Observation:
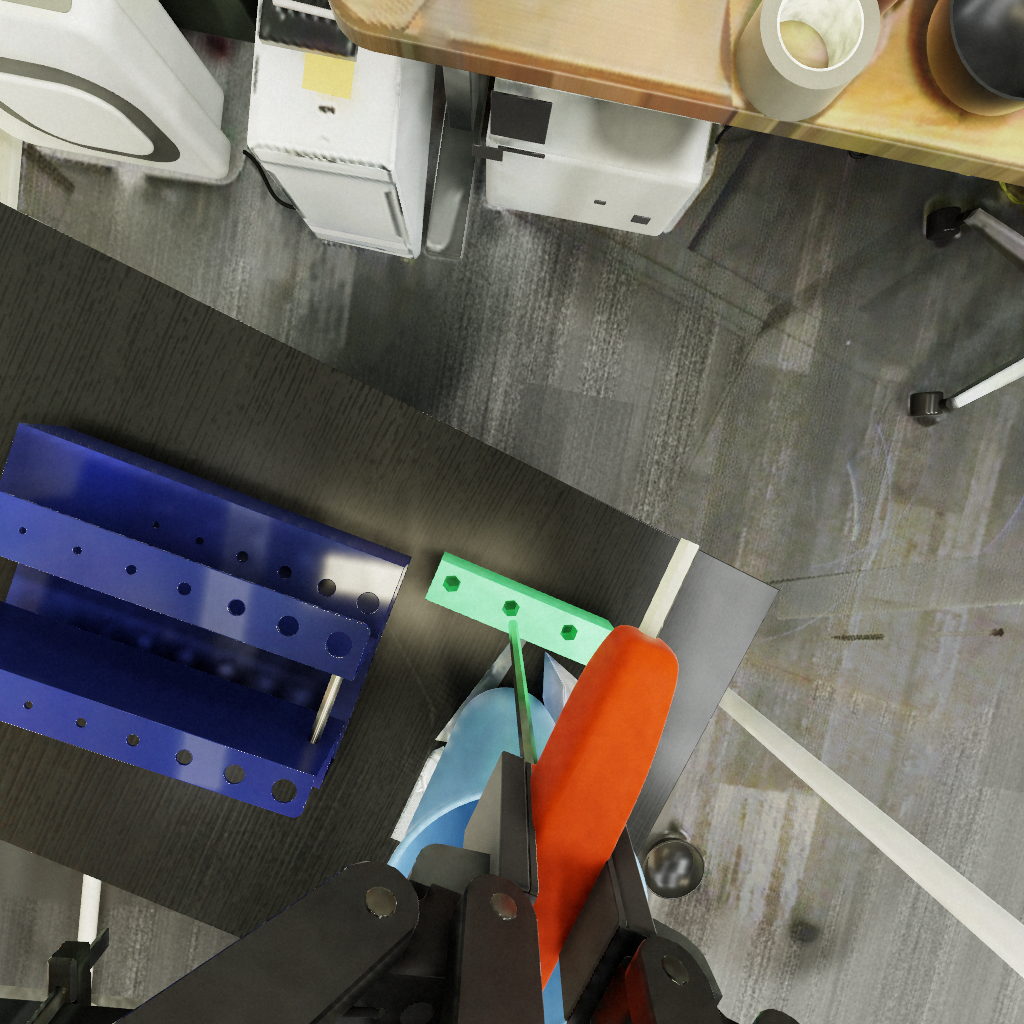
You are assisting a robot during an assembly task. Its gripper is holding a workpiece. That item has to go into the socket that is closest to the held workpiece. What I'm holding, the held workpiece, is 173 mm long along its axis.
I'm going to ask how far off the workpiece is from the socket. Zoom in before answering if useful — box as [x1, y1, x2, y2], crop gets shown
[470, 560, 570, 660]
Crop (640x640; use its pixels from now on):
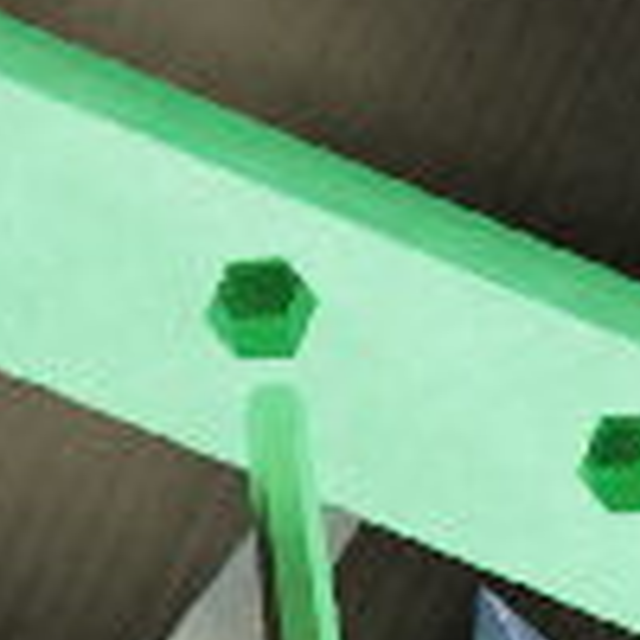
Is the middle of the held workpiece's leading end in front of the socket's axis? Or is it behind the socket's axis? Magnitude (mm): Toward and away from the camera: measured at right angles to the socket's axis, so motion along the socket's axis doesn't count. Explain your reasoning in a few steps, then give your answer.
Leading end at [273, 406], socket at [261, 309]
Gap along the axis ≈ 15.1 mm
Pushed straight in, it lands at [264, 351]
Its miss has a component of 41.8 px away from the viewer
Scale that way ≈ 12.3 px/mm
Offset = 41.8 / 12.3 = 3.4 mm
Answer: behind, 3.4 mm
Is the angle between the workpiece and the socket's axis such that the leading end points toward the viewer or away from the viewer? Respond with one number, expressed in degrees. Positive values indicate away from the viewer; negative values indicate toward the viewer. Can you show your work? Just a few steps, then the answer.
If it were straight, the workpiece would be seen about 17° from end-on
It's seen about 15° from end-on
Its rear end leans 17 - 15 = 2° toward the viewer, so its leading end points away from the viewer
Answer: 2
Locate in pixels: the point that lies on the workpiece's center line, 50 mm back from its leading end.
[317, 616]
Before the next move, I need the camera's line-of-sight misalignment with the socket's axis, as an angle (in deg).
15 degrees
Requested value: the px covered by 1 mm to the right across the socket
12.6
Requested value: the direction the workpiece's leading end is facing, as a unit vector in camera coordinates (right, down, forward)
[-0.05, -0.06, 1.00]
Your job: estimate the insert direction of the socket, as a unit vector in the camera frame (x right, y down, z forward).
[-0.05, -0.09, 0.99]
